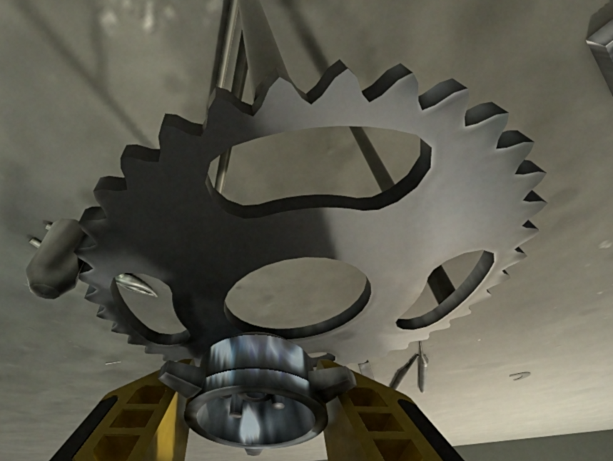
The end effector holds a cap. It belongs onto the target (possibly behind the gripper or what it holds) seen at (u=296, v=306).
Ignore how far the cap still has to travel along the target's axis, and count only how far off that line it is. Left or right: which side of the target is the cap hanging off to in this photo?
left

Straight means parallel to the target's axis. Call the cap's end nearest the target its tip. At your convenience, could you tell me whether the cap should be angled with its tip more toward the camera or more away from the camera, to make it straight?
Toward

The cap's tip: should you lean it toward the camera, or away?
toward

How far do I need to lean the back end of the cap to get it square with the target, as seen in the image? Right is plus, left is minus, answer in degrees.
3°

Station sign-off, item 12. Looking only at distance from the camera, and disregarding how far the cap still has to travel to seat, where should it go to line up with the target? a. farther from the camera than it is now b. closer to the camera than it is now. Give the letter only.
b

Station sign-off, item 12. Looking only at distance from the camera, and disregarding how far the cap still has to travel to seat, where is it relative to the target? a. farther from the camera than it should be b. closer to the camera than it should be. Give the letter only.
a

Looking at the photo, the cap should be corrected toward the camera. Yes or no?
Yes
